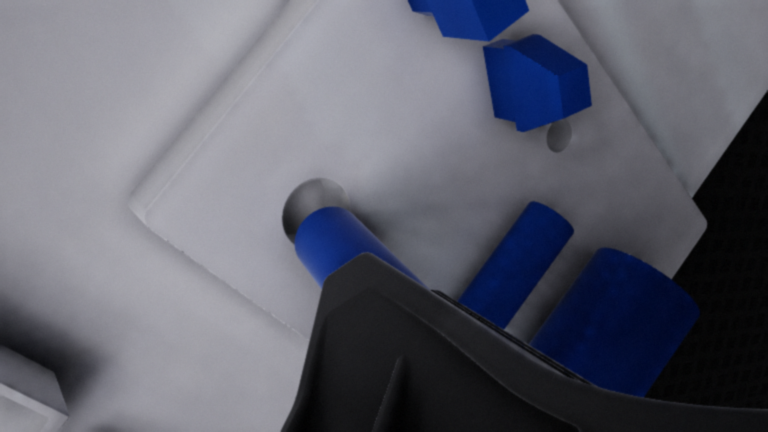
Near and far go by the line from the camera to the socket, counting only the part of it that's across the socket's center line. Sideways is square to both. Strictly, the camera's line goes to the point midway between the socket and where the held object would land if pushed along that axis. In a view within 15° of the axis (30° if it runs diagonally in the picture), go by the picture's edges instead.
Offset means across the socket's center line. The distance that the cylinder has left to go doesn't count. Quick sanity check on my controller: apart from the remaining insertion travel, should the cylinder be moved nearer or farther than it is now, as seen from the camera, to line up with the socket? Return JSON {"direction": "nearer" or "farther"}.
{"direction": "nearer"}

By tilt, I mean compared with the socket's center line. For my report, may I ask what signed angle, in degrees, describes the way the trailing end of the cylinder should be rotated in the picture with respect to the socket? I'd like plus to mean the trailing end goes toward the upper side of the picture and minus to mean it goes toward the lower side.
+8°

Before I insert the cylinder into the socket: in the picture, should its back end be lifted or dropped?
Lifted

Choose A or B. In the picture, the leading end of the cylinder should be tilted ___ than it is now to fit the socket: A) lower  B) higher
A

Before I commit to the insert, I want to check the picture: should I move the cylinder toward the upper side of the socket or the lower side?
Move it toward the upper side in the picture.

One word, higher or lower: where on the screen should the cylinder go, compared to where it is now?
higher

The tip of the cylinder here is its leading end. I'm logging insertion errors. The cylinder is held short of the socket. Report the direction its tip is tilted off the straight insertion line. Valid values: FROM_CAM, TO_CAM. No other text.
FROM_CAM
